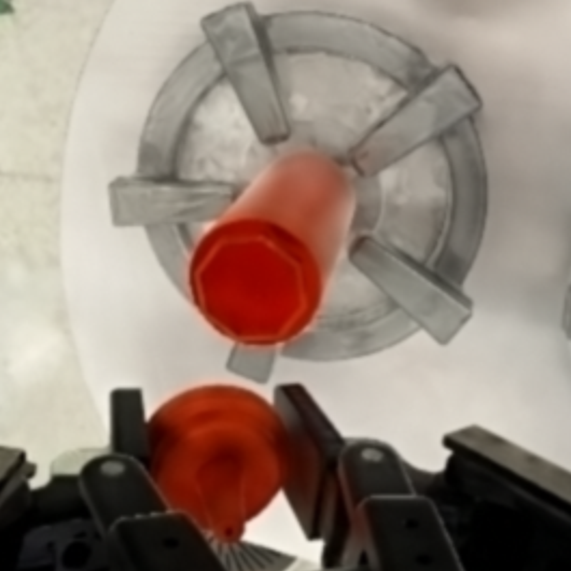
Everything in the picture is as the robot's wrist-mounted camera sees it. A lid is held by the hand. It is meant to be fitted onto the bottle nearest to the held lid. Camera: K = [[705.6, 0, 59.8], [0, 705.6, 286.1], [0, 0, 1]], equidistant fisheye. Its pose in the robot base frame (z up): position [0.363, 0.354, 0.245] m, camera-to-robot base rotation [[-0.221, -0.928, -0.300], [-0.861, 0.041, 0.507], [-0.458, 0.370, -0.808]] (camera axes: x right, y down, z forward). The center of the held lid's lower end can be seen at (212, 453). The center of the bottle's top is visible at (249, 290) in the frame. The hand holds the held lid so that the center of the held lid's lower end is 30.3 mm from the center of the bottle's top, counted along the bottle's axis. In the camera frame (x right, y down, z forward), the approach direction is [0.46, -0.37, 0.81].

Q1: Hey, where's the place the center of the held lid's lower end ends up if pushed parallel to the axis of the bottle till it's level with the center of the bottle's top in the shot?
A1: (245, 388)

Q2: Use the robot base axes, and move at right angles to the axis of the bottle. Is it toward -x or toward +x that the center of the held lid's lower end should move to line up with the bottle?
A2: +x

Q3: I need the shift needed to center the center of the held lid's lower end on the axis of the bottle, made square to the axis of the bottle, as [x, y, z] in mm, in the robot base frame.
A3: [27.7, -4.8, 0.0]

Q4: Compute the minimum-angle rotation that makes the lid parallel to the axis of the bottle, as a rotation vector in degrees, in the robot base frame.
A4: [-26, -3, 0]

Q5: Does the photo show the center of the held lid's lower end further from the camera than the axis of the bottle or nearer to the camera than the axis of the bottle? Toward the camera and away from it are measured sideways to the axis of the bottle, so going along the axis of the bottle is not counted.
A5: further

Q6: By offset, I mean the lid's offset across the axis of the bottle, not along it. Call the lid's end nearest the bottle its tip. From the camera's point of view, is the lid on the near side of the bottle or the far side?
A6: The far side.

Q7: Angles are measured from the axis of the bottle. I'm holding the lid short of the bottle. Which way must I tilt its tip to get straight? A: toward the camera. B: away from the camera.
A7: A

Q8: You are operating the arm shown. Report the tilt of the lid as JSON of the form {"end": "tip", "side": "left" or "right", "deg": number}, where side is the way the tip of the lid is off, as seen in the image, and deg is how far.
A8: {"end": "tip", "side": "left", "deg": 19.7}
